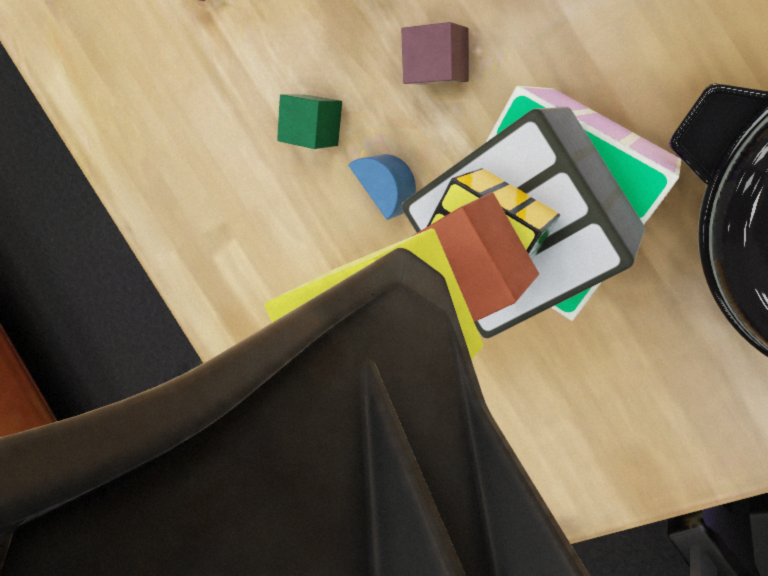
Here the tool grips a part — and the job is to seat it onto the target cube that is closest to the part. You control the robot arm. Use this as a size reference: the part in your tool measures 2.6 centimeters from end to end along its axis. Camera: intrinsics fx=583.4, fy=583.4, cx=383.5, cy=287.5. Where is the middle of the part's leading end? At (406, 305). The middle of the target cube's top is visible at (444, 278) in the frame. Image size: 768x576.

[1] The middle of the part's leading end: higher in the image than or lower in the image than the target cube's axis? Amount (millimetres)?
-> higher, 0.3 mm
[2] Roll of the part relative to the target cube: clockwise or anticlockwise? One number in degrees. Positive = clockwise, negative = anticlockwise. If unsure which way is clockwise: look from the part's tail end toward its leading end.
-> 7
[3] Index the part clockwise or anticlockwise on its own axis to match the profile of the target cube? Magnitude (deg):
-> anticlockwise, 7°
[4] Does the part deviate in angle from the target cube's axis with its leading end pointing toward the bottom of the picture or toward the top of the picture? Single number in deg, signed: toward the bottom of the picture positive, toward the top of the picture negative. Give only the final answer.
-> 0
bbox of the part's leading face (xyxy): [334, 226, 485, 374]
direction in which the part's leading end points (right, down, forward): [0.44, -0.28, 0.85]
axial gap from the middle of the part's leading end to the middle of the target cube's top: 22.4 mm
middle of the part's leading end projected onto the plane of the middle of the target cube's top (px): (445, 277)
